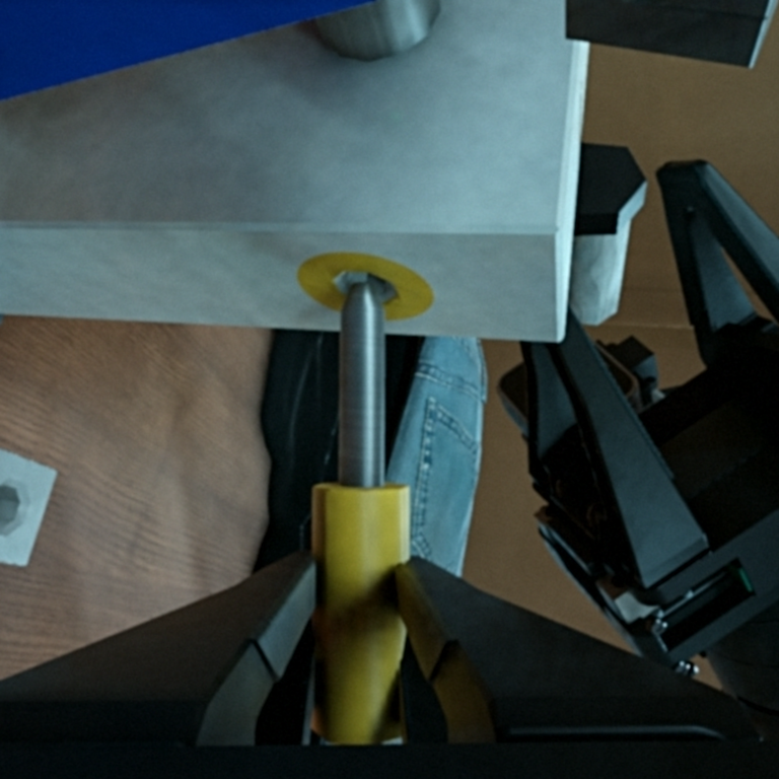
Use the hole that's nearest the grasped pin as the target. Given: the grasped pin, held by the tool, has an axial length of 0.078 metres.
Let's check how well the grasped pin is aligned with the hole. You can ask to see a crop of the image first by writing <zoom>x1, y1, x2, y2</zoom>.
<zoom>240, 190, 520, 470</zoom>
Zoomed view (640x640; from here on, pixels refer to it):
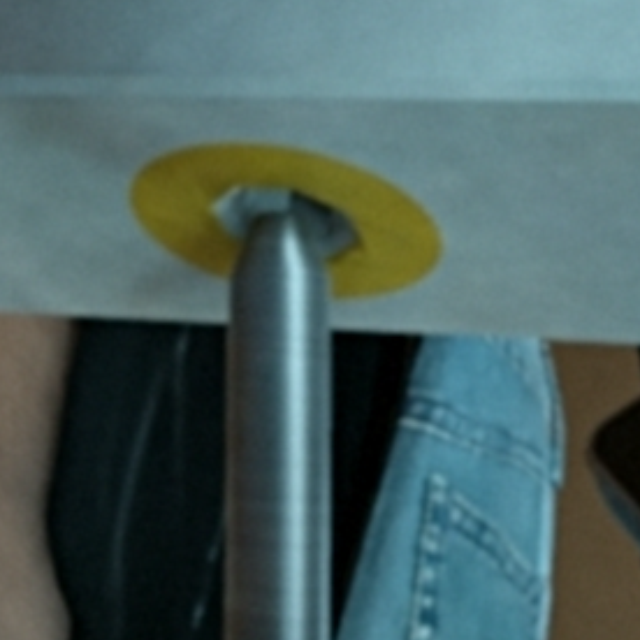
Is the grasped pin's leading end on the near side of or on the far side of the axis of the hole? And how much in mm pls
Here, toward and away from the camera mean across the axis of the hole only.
4.6 mm to the near side
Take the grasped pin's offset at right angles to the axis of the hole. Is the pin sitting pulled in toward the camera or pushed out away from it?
Pulled in toward the camera, 4.6 mm.
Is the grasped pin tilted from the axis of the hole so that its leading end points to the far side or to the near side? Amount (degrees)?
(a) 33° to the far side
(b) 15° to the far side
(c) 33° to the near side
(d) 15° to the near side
d
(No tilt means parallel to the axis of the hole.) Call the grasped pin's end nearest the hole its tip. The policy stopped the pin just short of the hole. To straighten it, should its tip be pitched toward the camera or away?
Its tip should be pitched away from the camera.
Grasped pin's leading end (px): (279,214)
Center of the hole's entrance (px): (285,226)
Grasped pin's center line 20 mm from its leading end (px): (278,467)
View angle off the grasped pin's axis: 79°
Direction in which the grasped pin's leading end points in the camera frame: [0.00, -1.00, 0.05]
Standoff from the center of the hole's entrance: 1.3 mm
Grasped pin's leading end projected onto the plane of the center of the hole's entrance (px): (282,199)
